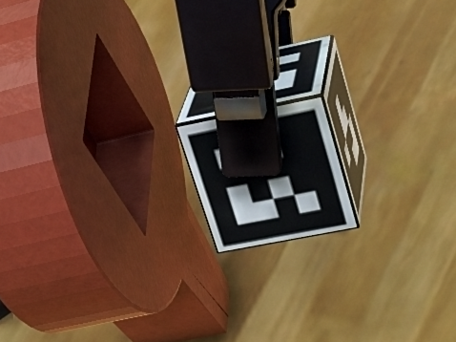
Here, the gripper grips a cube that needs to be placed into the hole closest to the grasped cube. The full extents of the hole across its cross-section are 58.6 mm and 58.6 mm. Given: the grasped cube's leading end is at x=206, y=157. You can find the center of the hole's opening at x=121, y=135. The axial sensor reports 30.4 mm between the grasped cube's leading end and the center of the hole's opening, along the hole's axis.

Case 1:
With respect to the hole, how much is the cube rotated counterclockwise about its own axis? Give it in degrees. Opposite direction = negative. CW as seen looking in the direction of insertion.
-21
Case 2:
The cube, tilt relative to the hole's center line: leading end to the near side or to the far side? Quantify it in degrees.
near side, 2°
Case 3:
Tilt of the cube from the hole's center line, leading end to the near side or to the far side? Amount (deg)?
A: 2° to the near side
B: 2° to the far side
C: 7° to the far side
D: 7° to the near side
A
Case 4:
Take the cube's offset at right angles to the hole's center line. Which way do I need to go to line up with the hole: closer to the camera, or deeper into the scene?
Closer to the camera.
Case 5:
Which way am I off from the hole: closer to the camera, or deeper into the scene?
Deeper into the scene.
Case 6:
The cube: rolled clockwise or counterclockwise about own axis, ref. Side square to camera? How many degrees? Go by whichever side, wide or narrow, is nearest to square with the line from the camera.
counterclockwise, 25°
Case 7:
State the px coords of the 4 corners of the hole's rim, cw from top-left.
x=96, y=32, x=154, y=129, x=145, y=237, x=82, y=141
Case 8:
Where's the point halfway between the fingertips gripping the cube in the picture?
x=263, y=142
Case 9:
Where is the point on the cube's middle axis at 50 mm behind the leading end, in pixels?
x=330, y=132
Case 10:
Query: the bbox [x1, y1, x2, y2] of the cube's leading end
[173, 63, 235, 254]
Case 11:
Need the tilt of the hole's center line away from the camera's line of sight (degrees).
70°
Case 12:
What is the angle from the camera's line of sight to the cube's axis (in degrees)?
75°
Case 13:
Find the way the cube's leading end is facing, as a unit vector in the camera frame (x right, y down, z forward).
[-0.95, 0.18, 0.27]
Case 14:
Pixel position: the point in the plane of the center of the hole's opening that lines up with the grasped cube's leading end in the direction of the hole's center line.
x=135, y=174
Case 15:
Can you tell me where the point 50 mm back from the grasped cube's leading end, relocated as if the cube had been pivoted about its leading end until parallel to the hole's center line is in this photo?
x=328, y=128
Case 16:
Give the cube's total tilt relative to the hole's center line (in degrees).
3°
